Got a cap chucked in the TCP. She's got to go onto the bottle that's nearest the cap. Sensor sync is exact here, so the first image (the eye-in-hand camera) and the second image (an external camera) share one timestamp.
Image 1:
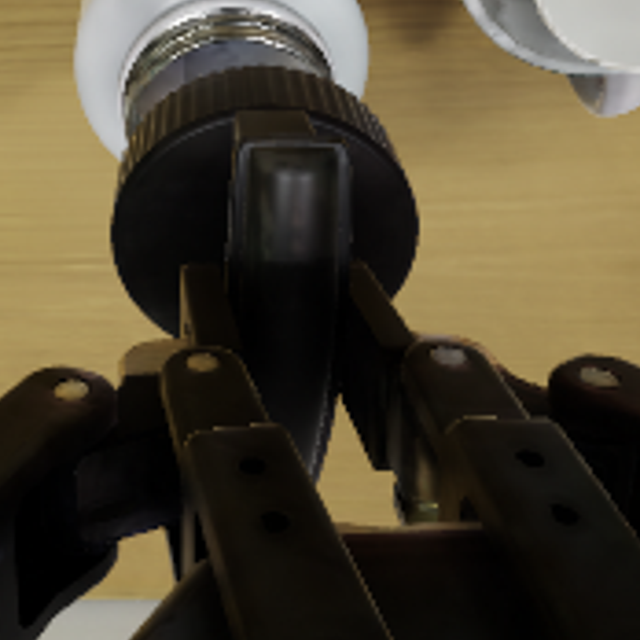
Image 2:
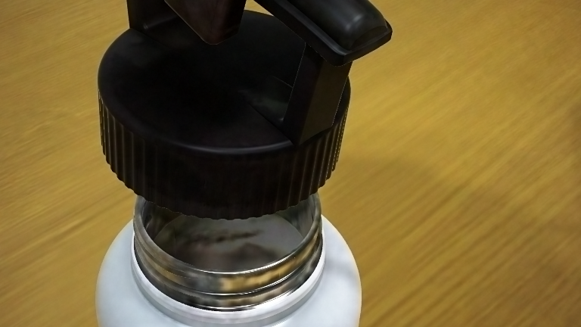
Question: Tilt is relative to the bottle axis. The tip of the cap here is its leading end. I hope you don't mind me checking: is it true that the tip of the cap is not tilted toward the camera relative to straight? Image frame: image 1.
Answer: Yes
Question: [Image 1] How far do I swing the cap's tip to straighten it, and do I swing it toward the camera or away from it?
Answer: 2.6°, toward the camera
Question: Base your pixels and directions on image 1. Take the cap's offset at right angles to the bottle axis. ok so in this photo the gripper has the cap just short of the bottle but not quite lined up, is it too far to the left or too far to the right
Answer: too far to the right
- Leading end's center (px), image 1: [255, 191]
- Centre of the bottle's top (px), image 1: [232, 133]
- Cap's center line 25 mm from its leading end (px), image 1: [264, 251]
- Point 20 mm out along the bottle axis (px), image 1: [239, 173]
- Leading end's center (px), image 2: [222, 137]
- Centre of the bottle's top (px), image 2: [228, 203]
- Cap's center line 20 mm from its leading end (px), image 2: [225, 80]
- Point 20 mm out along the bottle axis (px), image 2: [229, 154]
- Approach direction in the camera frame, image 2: [-0.05, 0.75, 0.66]
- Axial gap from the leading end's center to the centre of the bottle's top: 2.86 cm
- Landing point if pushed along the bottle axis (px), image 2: [222, 208]
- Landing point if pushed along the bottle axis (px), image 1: [244, 132]
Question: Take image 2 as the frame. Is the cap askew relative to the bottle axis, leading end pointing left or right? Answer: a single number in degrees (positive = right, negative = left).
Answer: -2.9
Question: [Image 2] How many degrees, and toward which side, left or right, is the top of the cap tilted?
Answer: 2.9 degrees, right
